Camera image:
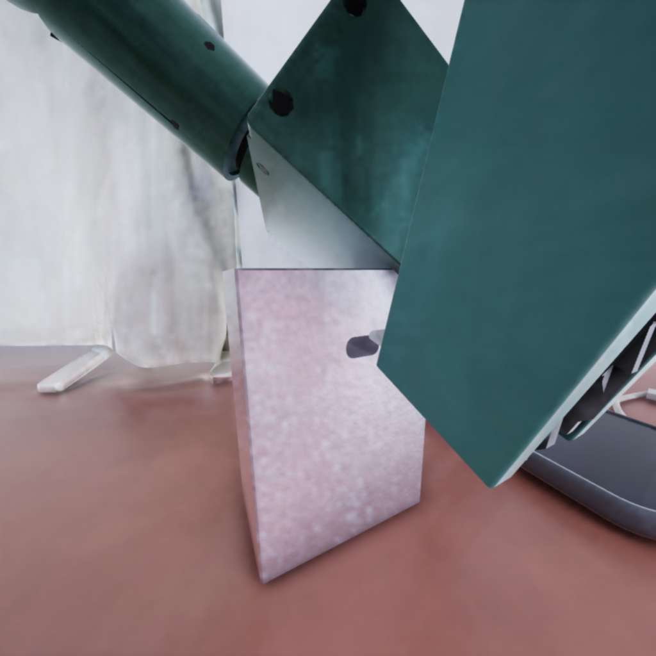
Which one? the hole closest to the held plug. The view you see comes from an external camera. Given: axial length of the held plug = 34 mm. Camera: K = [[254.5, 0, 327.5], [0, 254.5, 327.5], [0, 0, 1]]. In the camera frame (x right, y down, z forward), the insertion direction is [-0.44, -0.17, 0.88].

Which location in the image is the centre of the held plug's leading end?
(381, 333)
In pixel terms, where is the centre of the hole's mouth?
(363, 346)
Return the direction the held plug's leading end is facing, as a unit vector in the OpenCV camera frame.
[-0.43, -0.38, 0.82]
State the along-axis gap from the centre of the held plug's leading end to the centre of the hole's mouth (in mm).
11 mm
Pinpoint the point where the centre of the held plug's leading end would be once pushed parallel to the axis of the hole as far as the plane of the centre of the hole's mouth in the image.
(358, 326)
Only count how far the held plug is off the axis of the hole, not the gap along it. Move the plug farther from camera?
Yes
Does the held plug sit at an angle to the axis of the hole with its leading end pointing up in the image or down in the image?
up
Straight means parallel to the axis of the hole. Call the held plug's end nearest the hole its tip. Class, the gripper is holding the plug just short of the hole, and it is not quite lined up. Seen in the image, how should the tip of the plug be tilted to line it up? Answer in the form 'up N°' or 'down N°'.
down 11°
